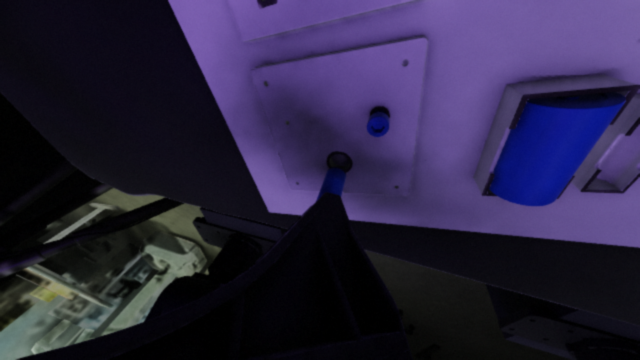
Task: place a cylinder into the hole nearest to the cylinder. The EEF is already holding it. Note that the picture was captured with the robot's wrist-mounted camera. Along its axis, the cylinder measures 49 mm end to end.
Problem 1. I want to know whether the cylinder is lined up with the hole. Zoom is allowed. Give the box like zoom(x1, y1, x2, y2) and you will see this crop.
zoom(300, 140, 400, 240)
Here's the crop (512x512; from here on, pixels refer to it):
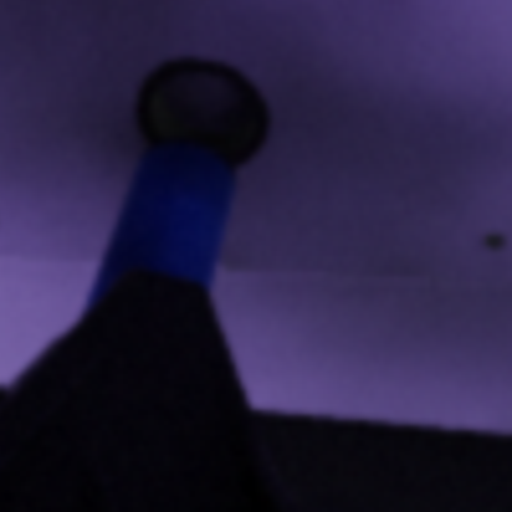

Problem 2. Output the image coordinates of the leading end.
(186, 176)

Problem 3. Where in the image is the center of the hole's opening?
(201, 118)

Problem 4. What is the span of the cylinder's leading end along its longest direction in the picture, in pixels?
101

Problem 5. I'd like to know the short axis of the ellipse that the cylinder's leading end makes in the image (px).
77

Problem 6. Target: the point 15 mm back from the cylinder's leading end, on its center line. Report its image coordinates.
(167, 237)

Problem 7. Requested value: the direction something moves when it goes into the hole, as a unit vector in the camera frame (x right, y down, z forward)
[0.27, -0.61, 0.74]

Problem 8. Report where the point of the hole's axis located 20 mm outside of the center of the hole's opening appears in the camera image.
(174, 192)

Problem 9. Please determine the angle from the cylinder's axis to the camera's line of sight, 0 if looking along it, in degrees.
39.5

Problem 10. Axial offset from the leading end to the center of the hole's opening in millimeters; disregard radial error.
8.4 mm

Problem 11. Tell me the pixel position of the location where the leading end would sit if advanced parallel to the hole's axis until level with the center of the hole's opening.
(197, 146)

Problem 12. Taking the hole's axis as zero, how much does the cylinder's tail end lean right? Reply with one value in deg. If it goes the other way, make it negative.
1.4

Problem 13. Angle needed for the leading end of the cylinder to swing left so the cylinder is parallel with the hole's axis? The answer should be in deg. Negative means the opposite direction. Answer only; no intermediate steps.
-1.4

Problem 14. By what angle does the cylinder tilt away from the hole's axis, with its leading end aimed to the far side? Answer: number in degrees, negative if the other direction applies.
-0.6

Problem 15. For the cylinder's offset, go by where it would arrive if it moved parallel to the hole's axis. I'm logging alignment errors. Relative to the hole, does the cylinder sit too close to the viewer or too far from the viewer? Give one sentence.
It sits too far from the viewer.

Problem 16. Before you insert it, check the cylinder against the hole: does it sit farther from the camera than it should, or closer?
Farther
